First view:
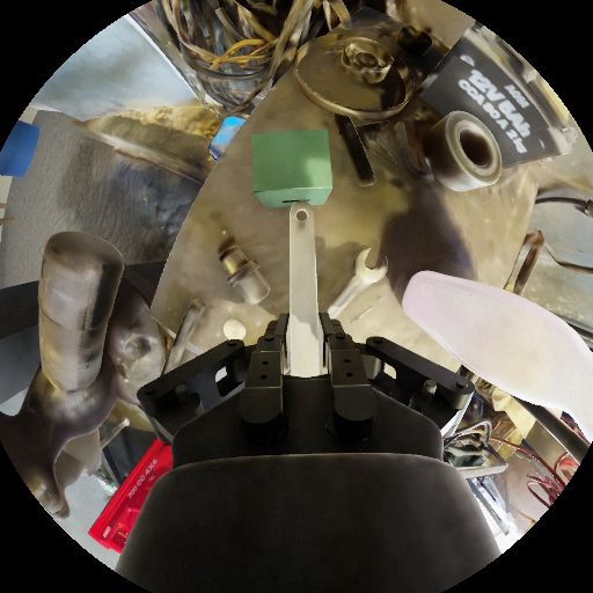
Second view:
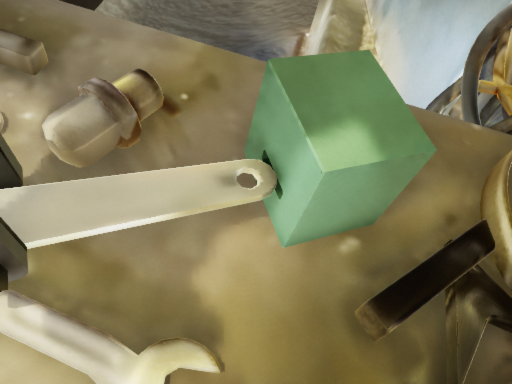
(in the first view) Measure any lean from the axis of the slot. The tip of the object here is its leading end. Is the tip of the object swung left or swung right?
It's swung right.

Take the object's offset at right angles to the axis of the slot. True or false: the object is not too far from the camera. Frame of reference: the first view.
True

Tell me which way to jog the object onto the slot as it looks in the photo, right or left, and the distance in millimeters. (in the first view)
Left, 3.5 millimeters

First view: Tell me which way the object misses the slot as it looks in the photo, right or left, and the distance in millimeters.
Right, 3.5 millimeters
